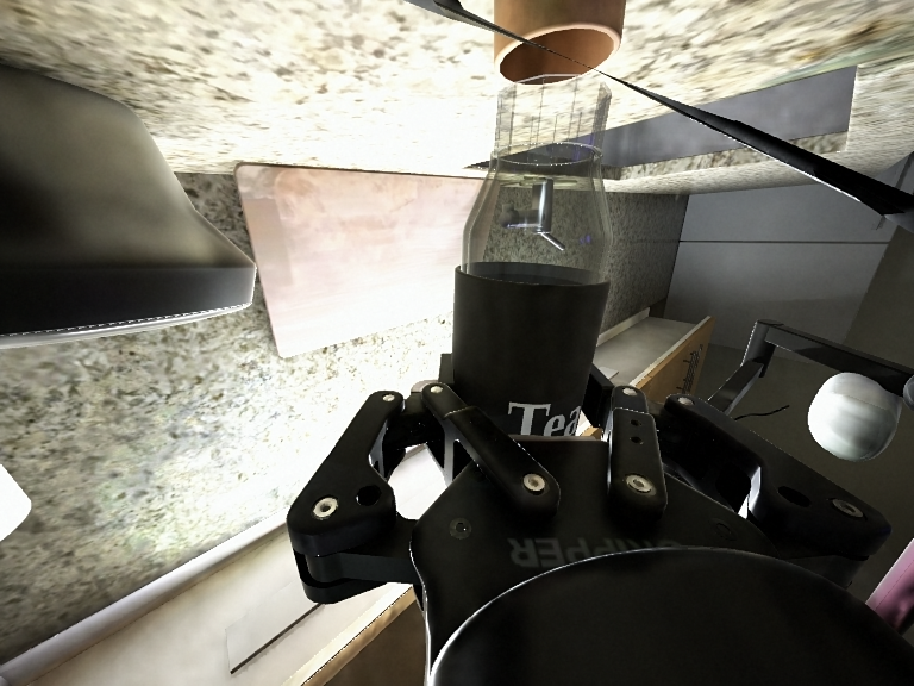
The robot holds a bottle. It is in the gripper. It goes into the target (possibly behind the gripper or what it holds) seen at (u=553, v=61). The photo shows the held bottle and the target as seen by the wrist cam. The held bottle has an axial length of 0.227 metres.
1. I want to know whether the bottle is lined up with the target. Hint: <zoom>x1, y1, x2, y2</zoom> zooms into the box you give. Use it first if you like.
<zoom>370, 0, 890, 520</zoom>
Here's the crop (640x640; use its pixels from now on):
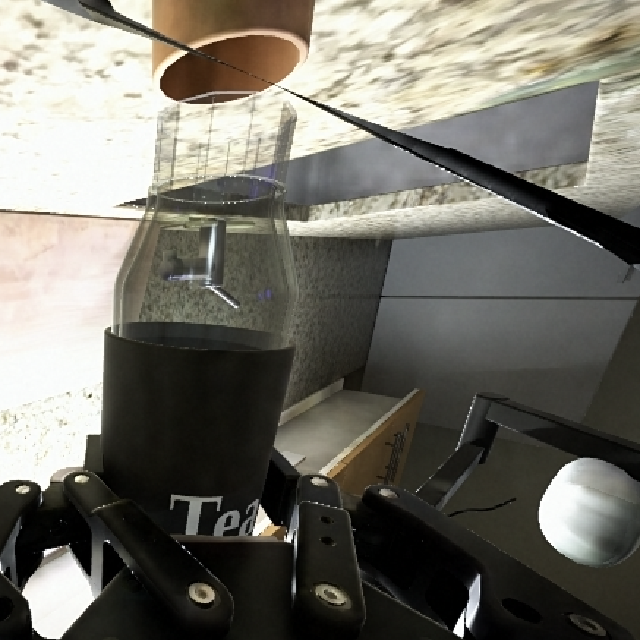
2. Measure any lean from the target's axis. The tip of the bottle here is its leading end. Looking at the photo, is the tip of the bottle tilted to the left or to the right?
To the right.
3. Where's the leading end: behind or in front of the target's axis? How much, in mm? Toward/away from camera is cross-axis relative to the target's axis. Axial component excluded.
13 mm in front
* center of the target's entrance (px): [226, 75]
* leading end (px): [223, 121]
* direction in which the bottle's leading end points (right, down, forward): [0.04, -0.93, -0.38]
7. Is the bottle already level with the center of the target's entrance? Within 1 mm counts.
no
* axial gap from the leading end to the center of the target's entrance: 16 mm
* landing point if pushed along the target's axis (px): [227, 53]
